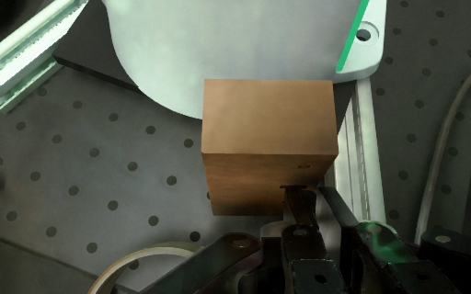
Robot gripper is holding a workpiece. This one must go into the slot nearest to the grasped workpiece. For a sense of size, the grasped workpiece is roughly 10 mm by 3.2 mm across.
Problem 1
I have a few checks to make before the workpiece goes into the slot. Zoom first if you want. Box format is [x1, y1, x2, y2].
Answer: [260, 130, 370, 240]
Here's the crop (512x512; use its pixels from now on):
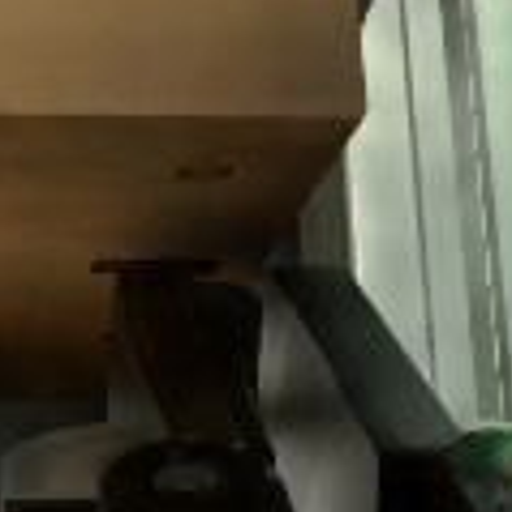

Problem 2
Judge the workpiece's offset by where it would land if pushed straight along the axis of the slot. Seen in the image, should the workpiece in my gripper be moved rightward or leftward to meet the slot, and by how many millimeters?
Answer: Leftward, 5.2 mm

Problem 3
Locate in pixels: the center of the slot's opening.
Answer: x=155, y=266

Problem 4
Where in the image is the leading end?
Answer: x=213, y=284

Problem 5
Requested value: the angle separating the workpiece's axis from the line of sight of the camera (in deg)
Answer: 75

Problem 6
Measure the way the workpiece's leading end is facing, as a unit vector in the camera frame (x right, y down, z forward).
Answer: [0.01, -0.93, 0.36]

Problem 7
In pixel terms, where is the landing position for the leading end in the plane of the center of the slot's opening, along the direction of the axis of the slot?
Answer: x=212, y=263

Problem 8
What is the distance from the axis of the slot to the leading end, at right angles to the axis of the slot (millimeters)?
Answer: 5.2
